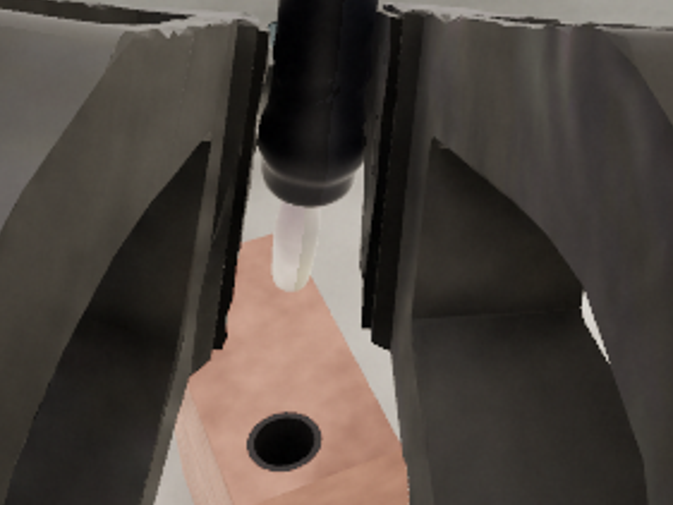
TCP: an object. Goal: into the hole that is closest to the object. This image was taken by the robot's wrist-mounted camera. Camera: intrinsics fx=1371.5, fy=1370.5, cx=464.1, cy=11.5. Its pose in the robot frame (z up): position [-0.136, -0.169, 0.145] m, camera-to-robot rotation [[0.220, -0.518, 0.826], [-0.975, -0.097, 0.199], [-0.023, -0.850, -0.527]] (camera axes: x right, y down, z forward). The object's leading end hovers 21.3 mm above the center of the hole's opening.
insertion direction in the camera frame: [0.02, 0.85, 0.53]
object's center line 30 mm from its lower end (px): (315, 41)
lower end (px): (290, 281)
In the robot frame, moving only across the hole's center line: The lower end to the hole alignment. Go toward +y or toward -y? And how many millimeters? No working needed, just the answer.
+y, 2.4 mm
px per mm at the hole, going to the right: 10.0
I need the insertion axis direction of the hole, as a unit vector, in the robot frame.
[0.00, 0.00, -1.00]
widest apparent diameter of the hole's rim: 62 px
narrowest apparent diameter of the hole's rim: 48 px
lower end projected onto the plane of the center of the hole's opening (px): (309, 438)
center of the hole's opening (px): (284, 441)
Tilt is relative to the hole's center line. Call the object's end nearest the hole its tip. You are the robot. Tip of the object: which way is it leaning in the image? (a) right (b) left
b
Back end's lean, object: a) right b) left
a
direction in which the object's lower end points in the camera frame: [-0.15, 0.76, 0.64]
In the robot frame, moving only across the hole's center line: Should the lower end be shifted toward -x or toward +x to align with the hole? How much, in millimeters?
-x, 0.9 mm
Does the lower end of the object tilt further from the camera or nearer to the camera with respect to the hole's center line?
further
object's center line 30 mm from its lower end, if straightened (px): (257, 7)
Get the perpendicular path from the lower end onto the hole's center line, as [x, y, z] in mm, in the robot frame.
[-0.9, 2.4, 0.0]
